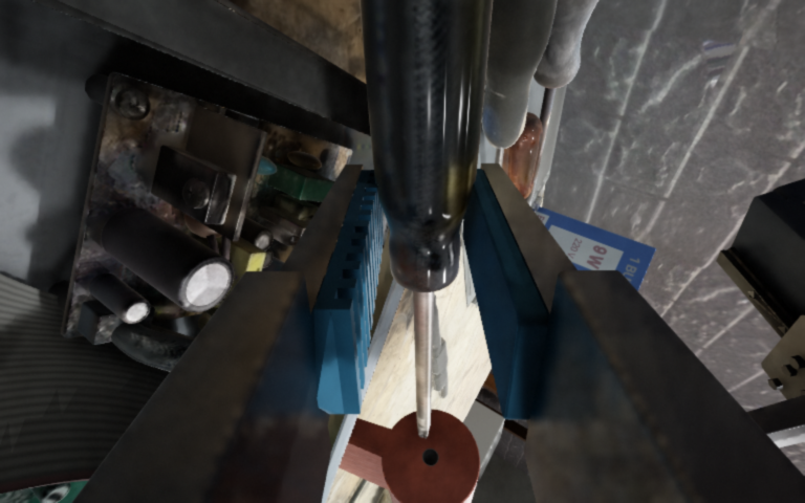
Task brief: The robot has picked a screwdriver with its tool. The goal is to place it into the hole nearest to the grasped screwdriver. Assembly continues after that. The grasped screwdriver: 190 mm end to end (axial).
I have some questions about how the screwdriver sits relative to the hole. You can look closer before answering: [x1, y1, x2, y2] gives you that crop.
[380, 380, 490, 490]
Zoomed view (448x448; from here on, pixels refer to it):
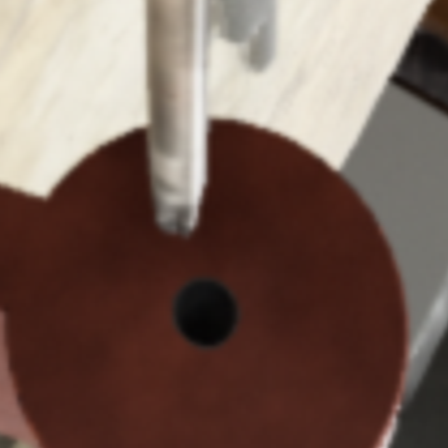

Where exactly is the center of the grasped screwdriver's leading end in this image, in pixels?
[178, 227]

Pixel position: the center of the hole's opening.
[205, 312]

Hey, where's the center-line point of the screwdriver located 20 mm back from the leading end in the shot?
[178, 139]

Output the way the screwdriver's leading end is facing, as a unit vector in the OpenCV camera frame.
[0.03, 0.71, 0.71]

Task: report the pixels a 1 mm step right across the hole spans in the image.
10.0

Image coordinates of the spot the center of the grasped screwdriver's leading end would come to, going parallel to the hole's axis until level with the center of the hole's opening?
[179, 260]

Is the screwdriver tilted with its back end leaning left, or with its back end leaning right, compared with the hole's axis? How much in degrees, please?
1° right

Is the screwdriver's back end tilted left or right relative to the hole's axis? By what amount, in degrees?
1° right

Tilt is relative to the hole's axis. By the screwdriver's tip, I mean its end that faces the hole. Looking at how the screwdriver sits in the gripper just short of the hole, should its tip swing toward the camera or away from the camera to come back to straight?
Its tip should swing 3° away from the camera.

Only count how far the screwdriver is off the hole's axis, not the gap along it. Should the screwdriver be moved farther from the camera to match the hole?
No

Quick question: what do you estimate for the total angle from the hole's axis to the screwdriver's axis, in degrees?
3
